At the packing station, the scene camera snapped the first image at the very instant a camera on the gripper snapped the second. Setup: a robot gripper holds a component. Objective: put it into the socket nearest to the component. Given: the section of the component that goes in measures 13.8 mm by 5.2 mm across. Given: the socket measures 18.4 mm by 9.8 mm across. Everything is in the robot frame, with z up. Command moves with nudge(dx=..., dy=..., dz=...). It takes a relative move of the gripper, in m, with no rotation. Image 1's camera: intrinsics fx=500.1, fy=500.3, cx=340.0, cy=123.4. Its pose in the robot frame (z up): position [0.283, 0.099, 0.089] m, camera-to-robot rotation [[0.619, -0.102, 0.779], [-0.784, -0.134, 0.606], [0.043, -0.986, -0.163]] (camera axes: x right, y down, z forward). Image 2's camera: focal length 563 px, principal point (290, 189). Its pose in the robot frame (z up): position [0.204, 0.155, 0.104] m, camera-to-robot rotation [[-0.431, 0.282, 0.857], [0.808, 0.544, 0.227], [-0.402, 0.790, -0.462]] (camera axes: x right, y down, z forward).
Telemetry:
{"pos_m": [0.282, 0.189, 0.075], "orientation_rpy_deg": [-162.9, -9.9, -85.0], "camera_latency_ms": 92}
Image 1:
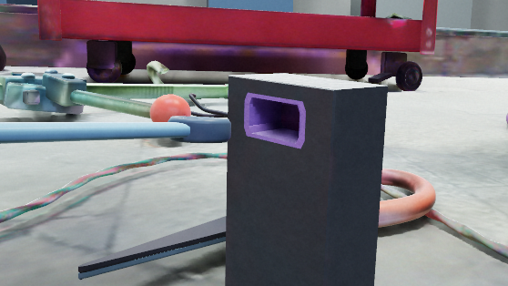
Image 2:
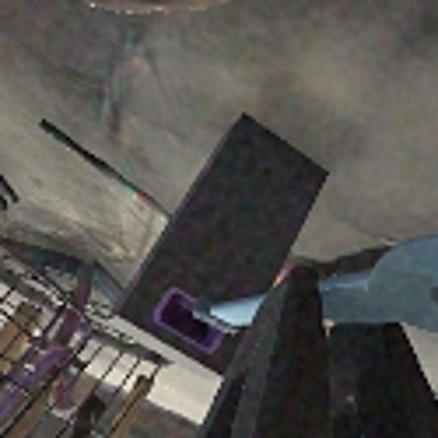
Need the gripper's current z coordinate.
0.075
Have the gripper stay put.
nudge(dx=0.000, dy=0.000, dz=0.000)
